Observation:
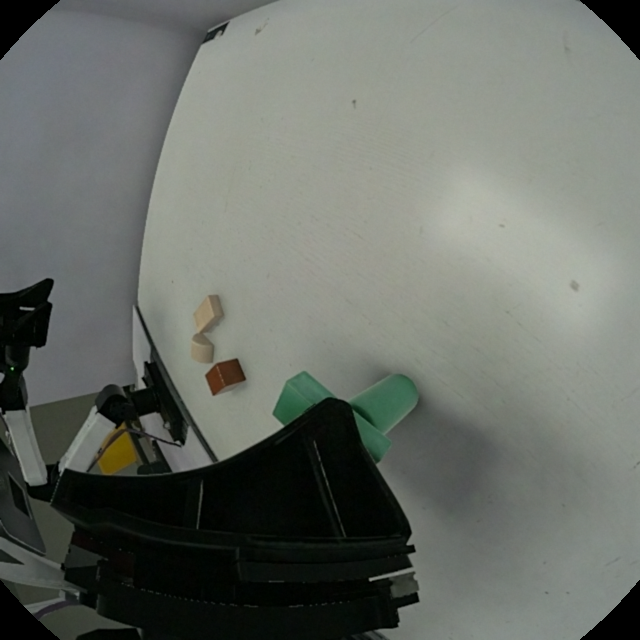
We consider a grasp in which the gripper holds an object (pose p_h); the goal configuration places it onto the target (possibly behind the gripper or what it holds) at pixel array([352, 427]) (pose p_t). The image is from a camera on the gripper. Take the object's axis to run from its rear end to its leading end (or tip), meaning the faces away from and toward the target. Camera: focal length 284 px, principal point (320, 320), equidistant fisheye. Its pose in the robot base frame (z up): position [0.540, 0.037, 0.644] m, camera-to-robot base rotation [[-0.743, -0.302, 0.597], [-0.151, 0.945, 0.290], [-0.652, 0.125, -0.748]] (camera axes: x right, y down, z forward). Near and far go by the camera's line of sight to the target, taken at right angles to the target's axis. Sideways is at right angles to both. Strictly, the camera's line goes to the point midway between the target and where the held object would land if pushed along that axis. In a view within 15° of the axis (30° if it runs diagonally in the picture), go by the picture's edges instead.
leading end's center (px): (336, 421)
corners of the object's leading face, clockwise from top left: (305, 368), (394, 441), (366, 468), (288, 402)
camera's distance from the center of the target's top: 16.6 cm
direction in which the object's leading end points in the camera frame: [0.57, -0.24, 0.79]
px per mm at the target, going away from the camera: 1.3
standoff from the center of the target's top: 9.5 mm
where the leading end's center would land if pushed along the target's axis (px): (346, 414)
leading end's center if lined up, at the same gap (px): (343, 434)

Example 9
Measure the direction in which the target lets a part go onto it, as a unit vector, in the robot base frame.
[0.00, 0.00, -1.00]

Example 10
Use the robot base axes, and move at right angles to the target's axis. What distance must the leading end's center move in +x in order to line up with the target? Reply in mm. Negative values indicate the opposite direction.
-5.8

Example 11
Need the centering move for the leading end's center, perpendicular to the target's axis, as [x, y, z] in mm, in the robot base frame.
[-5.8, 5.8, 0.0]

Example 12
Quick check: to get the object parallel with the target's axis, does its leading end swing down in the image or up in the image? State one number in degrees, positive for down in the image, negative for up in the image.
8

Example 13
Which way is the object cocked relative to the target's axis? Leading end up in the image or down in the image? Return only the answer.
up

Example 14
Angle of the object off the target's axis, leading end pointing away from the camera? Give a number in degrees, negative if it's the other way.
0

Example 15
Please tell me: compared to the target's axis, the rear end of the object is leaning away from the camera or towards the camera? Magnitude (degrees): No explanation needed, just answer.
0°

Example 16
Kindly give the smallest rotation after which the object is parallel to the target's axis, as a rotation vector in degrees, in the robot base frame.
[5, 7, 0]

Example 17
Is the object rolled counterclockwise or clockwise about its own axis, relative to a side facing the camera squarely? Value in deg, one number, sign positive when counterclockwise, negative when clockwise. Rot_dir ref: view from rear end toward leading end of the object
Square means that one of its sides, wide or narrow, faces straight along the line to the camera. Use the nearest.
8
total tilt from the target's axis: 8°
